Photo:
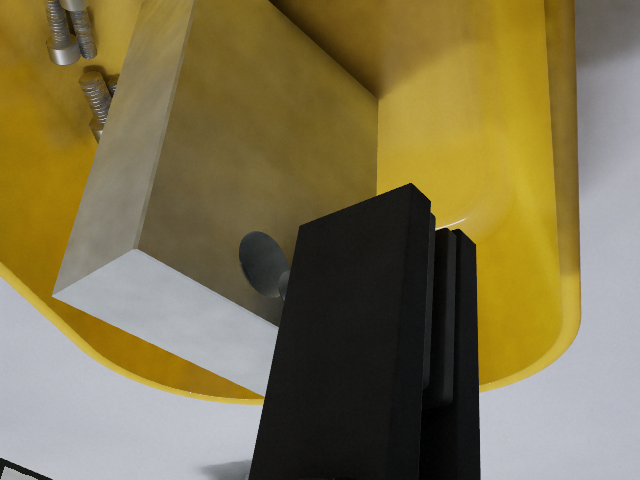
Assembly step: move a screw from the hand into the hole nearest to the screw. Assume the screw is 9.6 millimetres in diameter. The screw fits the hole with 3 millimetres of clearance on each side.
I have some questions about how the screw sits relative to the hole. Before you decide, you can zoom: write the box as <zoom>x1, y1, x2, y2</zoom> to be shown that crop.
<zoom>180, 210, 390, 420</zoom>
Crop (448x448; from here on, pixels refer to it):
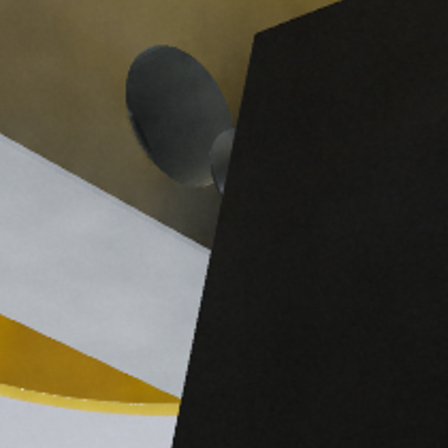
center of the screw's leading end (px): (237, 176)
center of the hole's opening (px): (181, 115)
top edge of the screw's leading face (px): (218, 134)
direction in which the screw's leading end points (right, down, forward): [-0.77, 0.37, 0.51]
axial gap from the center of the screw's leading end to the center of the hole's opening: 2.4 mm
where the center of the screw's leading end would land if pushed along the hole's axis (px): (221, 183)
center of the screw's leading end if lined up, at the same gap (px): (197, 107)
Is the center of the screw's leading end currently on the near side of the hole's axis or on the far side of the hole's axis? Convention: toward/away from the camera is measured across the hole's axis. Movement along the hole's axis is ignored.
far side
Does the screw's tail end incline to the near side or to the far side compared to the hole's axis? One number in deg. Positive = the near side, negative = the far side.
-4
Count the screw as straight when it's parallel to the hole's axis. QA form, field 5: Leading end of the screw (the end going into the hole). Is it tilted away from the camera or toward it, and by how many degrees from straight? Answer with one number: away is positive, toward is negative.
-4°
